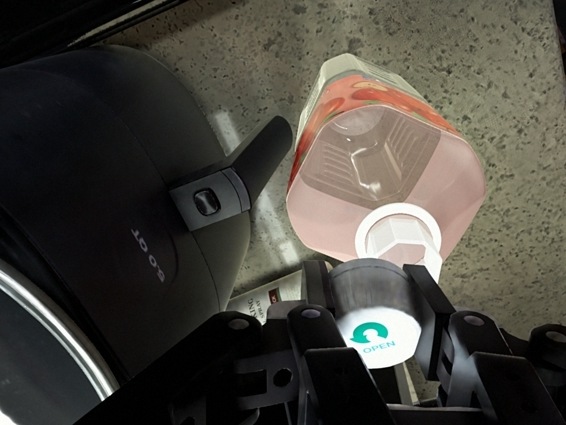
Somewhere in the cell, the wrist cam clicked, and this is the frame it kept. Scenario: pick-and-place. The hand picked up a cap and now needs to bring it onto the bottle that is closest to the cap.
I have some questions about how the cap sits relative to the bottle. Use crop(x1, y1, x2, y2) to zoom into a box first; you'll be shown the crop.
crop(210, 155, 480, 425)
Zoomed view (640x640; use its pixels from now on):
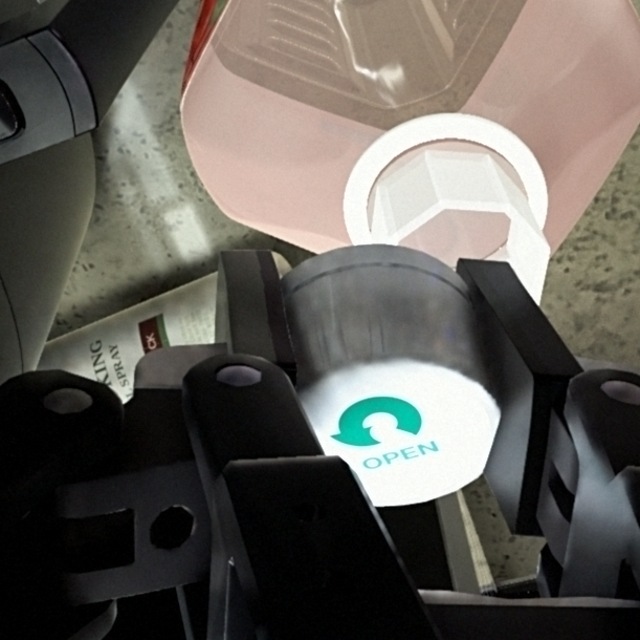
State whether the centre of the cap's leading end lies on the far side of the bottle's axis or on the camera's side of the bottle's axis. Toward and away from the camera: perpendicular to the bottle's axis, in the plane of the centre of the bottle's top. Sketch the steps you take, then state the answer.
Leading end at (366, 323), bottle at (464, 272)
Gap along the axis ≈ 6.6 mm
Pushed straight on, it lands at (362, 299)
Its miss has a component of 4.8 px away from the camera
Scale that way ≈ 5.75 px/mm
Offset = 4.8 / 5.75 = 0.8 mm
Answer: Far side
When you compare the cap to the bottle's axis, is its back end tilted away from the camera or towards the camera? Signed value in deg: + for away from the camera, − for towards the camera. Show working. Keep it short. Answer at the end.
If it were straight, the cap would be seen about 34° from end-on
It's seen about 46° from end-on
Its back end leans 46 - 34 = 12° away from the camera, so its leading end points towards the camera
Answer: 12
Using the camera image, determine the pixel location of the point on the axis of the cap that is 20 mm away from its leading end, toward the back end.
(383, 434)
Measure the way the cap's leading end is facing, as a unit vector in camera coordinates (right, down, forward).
[0.03, -0.59, 0.81]
